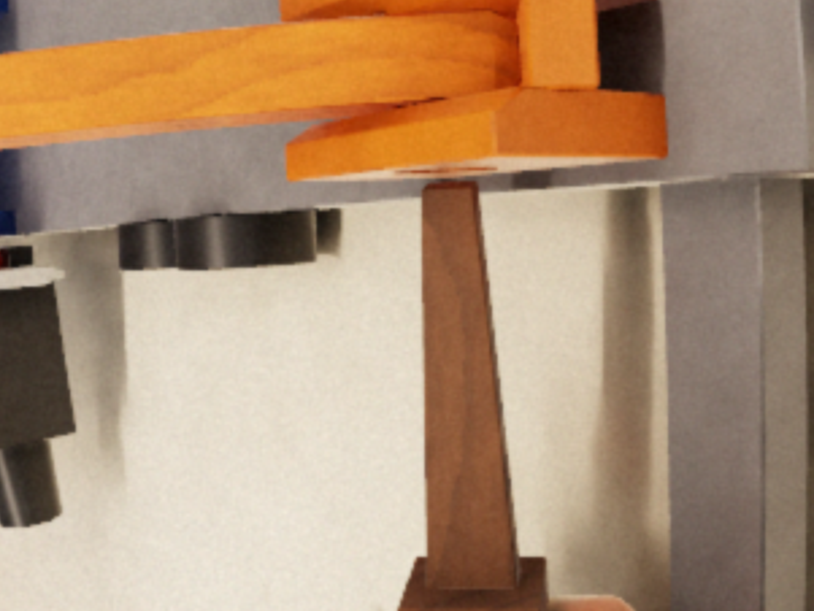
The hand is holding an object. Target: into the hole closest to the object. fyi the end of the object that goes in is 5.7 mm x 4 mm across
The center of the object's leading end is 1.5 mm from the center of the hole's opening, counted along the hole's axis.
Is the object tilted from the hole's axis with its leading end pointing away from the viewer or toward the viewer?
toward
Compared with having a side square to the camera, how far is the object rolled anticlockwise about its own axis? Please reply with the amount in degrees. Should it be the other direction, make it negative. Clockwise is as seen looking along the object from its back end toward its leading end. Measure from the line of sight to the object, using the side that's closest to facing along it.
8
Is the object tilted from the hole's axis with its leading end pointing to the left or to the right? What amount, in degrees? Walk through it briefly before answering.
Leading end at (449, 184)
30 mm back along its center line: (468, 490)
If it were straight, that would be at (471, 505)
The difference has a component of 1.3 px to the left
At about 10.43 px/mm, that's 1.3 / 10.43 = 0.1 mm
Its back end leans asin(0.1 / 30) = 0° that way
Answer: 0 deg
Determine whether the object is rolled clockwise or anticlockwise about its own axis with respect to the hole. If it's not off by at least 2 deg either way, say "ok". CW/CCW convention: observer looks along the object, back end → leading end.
anticlockwise
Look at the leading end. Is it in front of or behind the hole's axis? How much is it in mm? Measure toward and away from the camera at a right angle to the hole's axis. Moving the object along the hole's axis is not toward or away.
Can't tell exactly from this view: somewhere between 13.0 mm in front and 11.0 mm behind. I'd look again from closer, or from another side.
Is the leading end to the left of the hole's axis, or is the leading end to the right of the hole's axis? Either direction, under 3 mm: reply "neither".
neither
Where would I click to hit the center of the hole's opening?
(444, 169)
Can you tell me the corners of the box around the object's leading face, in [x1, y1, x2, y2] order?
[419, 180, 478, 188]
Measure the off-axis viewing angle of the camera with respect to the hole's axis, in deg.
87 deg
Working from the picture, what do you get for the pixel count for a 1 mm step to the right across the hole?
10.7
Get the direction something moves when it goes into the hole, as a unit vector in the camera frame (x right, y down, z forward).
[-0.07, -0.99, -0.09]
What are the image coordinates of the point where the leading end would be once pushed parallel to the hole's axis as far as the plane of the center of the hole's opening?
(448, 167)
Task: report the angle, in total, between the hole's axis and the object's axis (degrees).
9 deg
